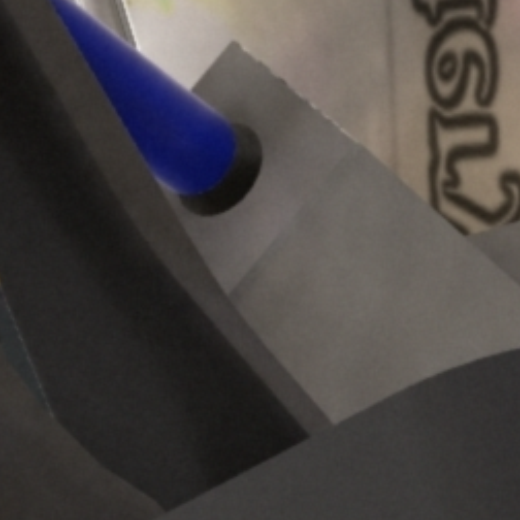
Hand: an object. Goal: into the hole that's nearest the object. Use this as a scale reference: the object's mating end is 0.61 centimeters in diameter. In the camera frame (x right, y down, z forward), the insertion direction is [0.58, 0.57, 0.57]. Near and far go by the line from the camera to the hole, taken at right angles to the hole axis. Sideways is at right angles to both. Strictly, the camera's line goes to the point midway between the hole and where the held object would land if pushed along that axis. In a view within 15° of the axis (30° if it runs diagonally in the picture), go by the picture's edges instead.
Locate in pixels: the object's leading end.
(201, 156)

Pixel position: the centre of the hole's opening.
(219, 169)

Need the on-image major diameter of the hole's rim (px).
104 px

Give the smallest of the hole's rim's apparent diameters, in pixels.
73 px

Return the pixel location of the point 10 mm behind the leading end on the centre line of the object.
(118, 94)

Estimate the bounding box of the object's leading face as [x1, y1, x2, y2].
[164, 114, 238, 197]

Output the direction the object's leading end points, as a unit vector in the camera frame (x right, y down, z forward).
[0.58, 0.53, 0.62]

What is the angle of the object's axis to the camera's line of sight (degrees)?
43°

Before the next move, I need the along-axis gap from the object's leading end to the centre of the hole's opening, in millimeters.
1.8 mm

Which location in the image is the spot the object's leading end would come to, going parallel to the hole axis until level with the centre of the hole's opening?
(215, 168)

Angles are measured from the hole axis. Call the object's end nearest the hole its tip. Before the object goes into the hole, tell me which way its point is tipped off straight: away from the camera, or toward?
Away

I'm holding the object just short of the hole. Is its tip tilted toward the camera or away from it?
Away from the camera.

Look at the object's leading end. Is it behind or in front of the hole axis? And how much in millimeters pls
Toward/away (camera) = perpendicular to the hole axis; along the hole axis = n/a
Behind, 0.3 mm

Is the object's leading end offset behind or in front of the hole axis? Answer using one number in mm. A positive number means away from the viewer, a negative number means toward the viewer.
0.3

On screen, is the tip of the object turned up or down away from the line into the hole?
up
